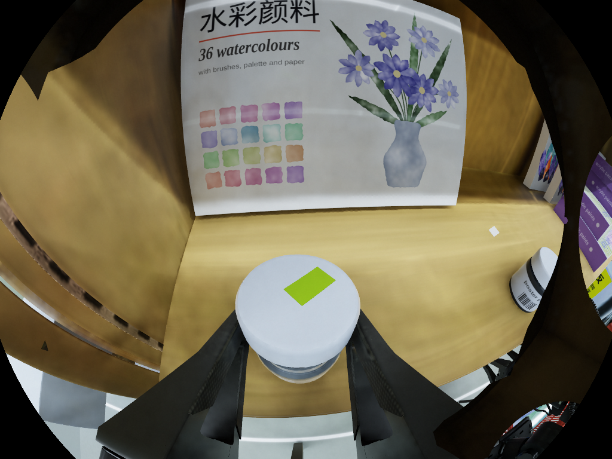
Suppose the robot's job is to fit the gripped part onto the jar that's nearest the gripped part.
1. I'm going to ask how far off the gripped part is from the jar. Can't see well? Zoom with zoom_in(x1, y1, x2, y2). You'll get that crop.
zoom_in(200, 220, 400, 420)
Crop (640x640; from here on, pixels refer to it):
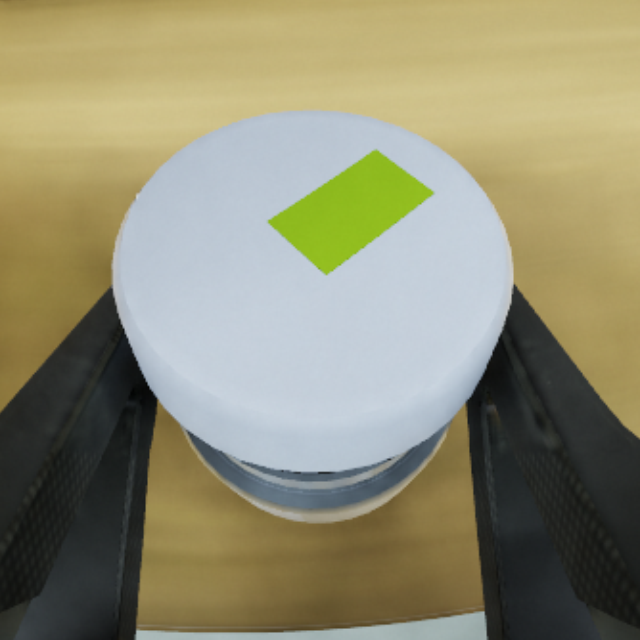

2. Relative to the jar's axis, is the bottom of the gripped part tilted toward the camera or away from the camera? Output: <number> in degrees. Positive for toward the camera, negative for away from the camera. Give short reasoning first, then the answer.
If it were straight, the gripped part would be seen about 21° from end-on
It's seen about 32° from end-on
Its upper end leans 32 - 21 = 11° away from the camera, so its bottom points toward the camera
So: 11

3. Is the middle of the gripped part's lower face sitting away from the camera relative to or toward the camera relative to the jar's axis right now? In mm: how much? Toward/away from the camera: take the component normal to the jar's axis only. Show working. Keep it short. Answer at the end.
Bottom at (312, 304), jar at (313, 348)
Gap along the axis ≈ 17.0 mm
Pushed straight on, it lands at (314, 343)
Its miss has a component of 4.4 px away from the camera
Scale that way ≈ 6.23 px/mm
Offset = 4.4 / 6.23 = 0.7 mm
So: Away, 0.7 mm

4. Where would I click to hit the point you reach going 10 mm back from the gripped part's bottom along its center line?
(312, 260)

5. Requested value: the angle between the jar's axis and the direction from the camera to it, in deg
17 degrees

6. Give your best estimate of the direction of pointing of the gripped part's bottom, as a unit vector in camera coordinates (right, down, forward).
[-0.03, 0.81, 0.59]

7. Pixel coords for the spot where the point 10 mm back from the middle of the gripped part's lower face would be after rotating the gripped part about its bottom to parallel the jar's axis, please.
(310, 274)

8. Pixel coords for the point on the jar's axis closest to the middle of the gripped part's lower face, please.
(310, 309)

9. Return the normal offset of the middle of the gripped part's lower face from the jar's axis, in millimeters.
0.8 mm
